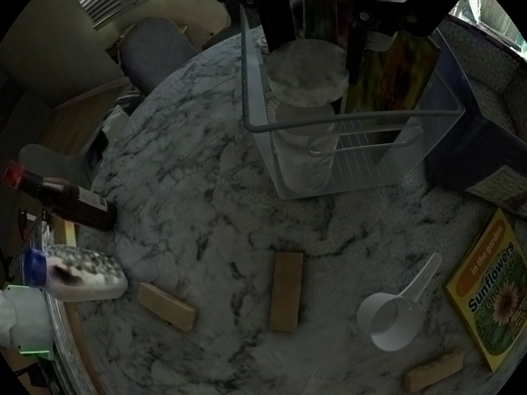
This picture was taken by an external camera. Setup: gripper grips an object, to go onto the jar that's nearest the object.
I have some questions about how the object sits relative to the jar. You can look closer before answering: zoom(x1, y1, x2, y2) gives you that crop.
zoom(240, 0, 390, 150)
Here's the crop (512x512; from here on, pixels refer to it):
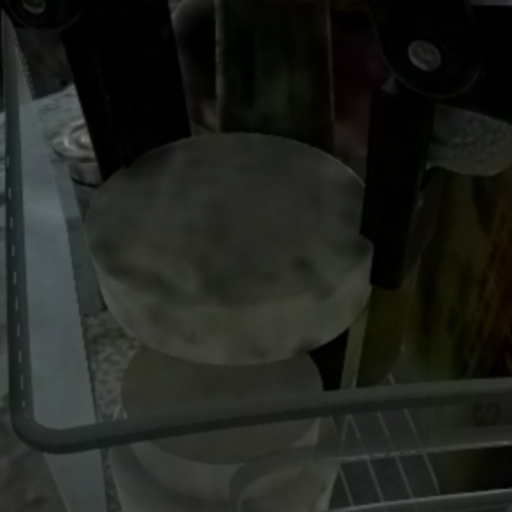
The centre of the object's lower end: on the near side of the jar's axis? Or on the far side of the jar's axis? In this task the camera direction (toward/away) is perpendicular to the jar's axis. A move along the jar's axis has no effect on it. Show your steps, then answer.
Bottom at [235, 265], jar at [221, 383]
Gap along the axis ≈ 28.9 mm
Pushed straight on, it lands at [237, 375]
Its miss has a component of 8.2 px to the far side
Scale that way ≈ 3.59 px/mm
Offset = 8.2 / 3.59 = 2.3 mm
Answer: far side
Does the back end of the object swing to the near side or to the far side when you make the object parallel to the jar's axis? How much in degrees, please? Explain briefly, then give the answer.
If it were straight, the object would be seen about 52° from end-on
It's seen about 47° from end-on
Its back end leans 52 - 47 = 5° to the near side, so its bottom points to the far side
Answer: far side, 5 deg
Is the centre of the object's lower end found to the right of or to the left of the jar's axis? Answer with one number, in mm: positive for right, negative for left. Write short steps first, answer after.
Bottom at [235, 265], jar at [221, 383]
Gap along the axis ≈ 28.9 mm
Pushed straight on, it lands at [237, 375]
Its miss has a component of 16.5 px right
Scale that way ≈ 4.97 px/mm
Offset = 16.5 / 4.97 = 3.3 mm
Answer: +3.3
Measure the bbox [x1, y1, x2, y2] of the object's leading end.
[101, 187, 372, 365]
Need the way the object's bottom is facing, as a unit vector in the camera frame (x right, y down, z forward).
[0.24, 0.25, 0.94]
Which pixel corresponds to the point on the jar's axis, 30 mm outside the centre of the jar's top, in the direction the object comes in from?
[215, 268]
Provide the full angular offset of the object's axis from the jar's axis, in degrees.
6 deg
